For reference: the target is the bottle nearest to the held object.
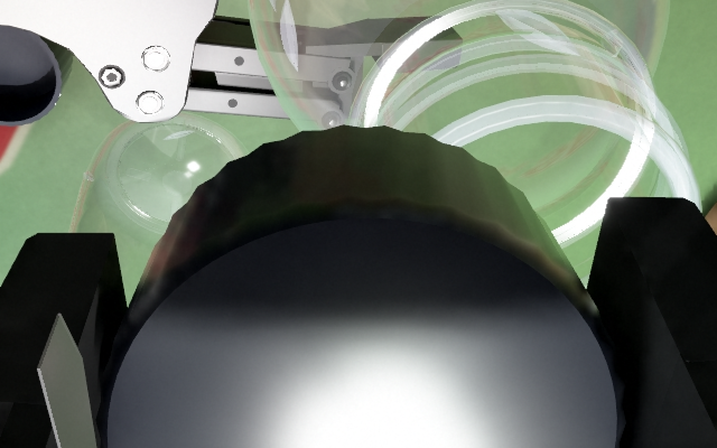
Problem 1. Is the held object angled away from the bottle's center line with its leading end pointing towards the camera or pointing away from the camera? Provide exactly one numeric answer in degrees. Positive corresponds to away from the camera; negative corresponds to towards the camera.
+13
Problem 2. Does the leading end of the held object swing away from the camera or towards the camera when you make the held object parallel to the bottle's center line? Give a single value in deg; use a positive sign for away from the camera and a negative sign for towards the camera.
-13
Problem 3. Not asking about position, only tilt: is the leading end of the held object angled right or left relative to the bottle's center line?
left
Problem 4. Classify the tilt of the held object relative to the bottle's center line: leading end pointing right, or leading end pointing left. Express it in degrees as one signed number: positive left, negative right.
+2
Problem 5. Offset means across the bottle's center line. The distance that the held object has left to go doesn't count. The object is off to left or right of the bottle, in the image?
Left
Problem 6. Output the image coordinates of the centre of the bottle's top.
(535, 251)
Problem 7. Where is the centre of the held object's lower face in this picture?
(356, 331)
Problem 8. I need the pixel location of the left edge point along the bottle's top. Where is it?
(371, 282)
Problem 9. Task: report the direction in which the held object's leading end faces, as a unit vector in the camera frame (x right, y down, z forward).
[-0.04, -0.39, 0.92]
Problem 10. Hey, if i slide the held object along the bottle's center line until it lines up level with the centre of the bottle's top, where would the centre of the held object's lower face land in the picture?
(353, 278)
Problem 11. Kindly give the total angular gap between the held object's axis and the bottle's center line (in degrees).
13°
